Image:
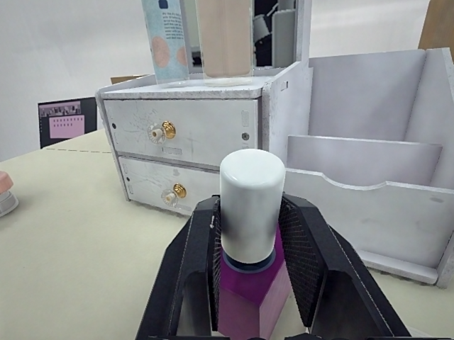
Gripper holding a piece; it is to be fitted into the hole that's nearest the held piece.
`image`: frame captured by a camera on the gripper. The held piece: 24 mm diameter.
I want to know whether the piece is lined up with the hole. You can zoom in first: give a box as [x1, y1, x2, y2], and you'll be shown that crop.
[110, 80, 370, 340]
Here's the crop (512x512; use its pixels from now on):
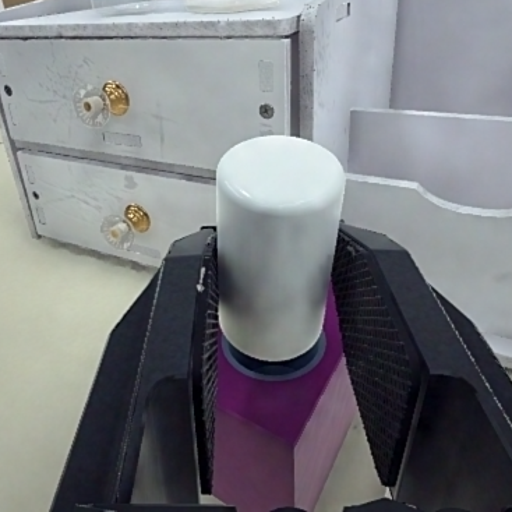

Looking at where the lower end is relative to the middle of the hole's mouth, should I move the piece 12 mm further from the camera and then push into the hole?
Not yet. Swing the piece's rear end 4° to the left and 11° further from the camera, pivoting on its lower end. Then make that move, and slide it straight in.

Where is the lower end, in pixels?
[270, 314]

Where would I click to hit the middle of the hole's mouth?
[273, 337]

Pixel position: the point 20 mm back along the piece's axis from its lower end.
[274, 254]

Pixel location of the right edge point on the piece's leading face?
[322, 316]

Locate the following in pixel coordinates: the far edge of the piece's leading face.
[269, 275]

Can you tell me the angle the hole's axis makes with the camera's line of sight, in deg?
45

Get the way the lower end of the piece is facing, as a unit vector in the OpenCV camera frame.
[0.01, 0.81, 0.59]

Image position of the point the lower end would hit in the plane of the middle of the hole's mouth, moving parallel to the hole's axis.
[272, 373]

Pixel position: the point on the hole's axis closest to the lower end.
[270, 281]
